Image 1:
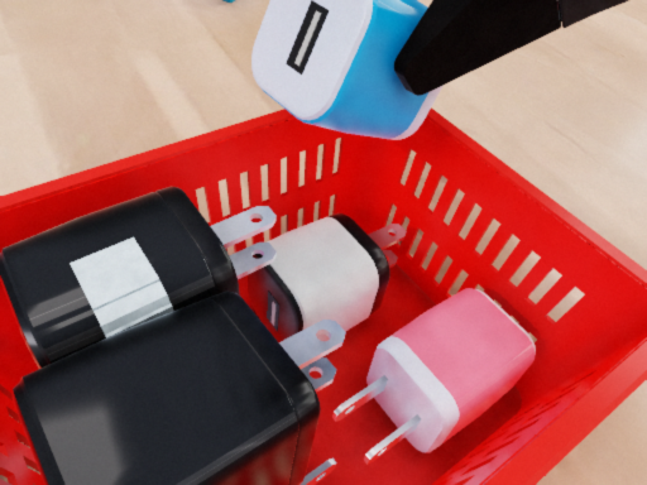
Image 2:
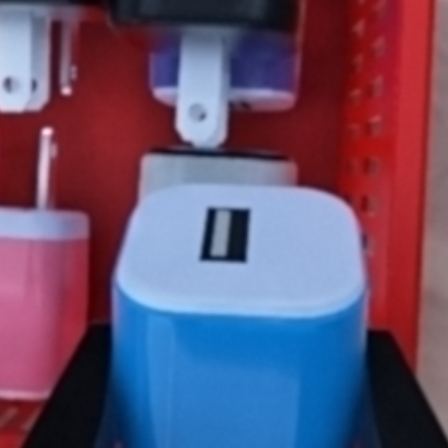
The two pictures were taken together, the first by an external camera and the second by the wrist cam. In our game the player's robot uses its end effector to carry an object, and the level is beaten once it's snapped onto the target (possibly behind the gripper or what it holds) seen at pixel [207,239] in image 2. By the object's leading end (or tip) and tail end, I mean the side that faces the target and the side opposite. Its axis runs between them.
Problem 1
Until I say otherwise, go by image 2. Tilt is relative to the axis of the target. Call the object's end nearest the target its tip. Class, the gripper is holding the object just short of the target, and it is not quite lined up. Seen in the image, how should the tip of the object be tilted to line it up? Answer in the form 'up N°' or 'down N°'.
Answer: down 29°
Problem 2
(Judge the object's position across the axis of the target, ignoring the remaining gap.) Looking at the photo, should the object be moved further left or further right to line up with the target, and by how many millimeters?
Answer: Further left, 10.2 mm
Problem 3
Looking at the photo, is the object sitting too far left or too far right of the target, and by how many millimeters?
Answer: Too far right, 10.2 mm
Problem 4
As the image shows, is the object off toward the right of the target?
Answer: Yes
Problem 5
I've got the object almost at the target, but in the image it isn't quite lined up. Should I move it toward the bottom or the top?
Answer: top
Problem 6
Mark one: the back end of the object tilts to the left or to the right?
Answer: right
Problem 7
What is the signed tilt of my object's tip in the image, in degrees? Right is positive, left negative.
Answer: -3°
